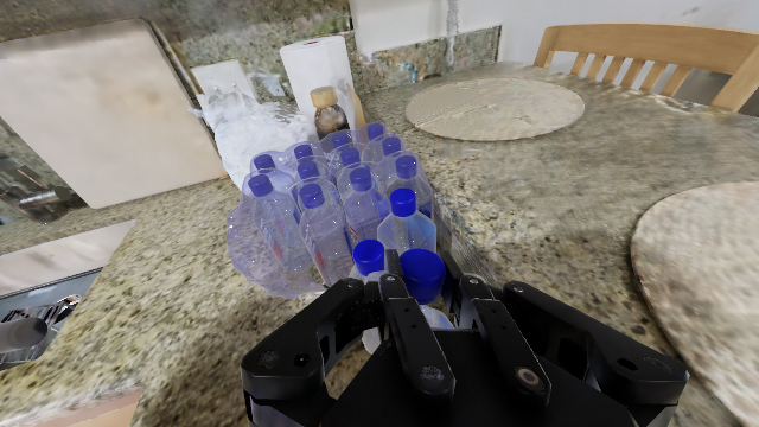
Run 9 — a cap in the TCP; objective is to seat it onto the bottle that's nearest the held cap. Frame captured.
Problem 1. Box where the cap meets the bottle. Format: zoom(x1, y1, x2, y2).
zoom(350, 250, 470, 370)
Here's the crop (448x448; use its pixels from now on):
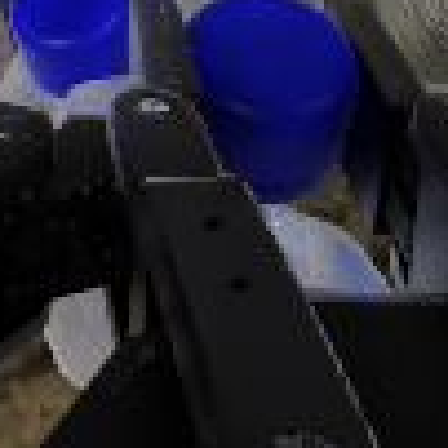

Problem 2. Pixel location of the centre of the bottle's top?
(264, 257)

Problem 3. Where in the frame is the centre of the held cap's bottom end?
(253, 130)

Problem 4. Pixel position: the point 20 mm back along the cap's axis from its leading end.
(269, 47)

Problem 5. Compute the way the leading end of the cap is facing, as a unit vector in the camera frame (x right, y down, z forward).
[-0.04, 0.82, 0.57]

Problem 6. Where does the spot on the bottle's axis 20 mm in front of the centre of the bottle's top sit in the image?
(261, 201)

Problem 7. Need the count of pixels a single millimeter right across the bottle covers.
5.5

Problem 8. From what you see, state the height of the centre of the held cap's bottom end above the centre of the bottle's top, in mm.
28 mm

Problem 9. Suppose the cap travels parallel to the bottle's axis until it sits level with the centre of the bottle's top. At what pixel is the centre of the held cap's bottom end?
(259, 212)

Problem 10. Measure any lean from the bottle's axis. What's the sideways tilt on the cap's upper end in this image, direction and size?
Right, 9°

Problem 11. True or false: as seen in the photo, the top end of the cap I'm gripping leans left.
False

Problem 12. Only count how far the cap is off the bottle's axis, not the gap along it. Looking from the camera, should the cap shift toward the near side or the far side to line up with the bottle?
Near side

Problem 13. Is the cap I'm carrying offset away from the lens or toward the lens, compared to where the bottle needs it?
It's offset away from the lens.

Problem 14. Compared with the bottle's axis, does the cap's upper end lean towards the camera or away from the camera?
away

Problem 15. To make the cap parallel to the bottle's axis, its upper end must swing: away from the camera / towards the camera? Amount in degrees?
towards, 7°

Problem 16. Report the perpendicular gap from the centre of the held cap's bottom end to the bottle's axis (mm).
9 mm

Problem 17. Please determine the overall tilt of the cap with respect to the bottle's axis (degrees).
12°
